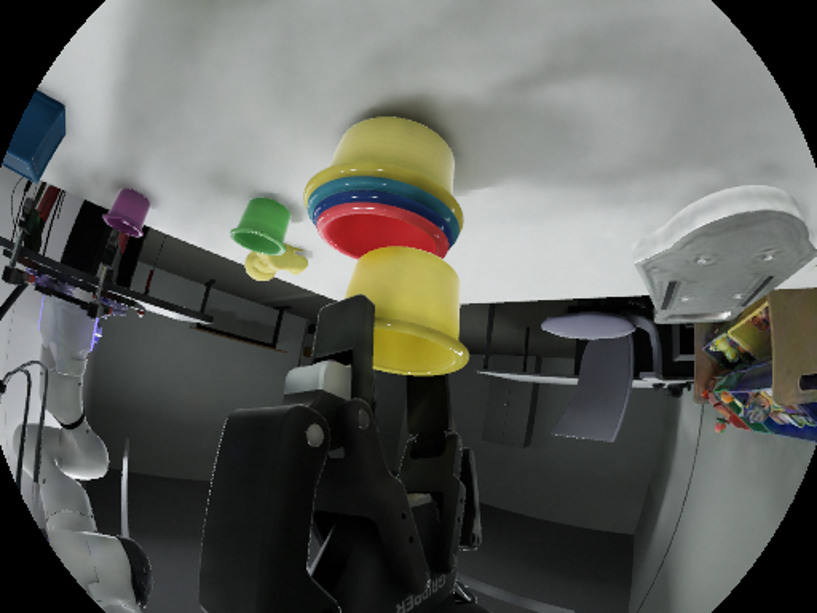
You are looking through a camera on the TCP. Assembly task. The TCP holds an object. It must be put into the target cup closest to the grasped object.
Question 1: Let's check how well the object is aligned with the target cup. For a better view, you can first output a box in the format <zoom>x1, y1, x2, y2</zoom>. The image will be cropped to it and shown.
<zoom>300, 110, 580, 390</zoom>
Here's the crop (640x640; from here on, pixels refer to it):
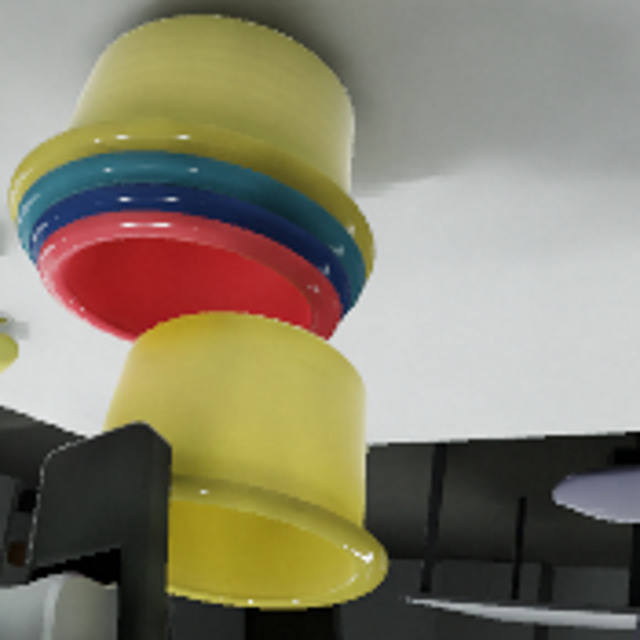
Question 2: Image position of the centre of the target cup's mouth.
[185, 307]
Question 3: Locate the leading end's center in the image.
[246, 382]
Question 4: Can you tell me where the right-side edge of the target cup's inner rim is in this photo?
[311, 332]
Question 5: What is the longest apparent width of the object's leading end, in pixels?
235
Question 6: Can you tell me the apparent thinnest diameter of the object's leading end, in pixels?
129
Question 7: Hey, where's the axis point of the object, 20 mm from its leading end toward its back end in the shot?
[231, 464]
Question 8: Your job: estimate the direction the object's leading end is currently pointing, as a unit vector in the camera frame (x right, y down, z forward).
[0.15, -0.87, 0.46]
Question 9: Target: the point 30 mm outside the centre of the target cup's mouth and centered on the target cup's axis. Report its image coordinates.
[159, 435]
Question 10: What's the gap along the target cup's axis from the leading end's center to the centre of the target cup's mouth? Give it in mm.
15.2 mm
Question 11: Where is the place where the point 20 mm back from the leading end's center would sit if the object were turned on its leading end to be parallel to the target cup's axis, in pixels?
[230, 472]
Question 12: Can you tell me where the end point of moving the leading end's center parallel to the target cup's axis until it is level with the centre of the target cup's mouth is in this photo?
[257, 319]
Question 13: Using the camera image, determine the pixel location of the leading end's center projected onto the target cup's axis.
[172, 370]
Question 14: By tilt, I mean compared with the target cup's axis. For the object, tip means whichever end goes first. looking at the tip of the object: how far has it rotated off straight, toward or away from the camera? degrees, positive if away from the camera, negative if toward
+13.9°
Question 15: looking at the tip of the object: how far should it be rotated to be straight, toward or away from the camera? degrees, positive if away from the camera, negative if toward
-13.9°
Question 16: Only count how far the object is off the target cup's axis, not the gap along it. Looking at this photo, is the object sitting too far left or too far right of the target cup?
It's sitting too far right.
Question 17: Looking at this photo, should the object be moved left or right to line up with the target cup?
It should be moved left.
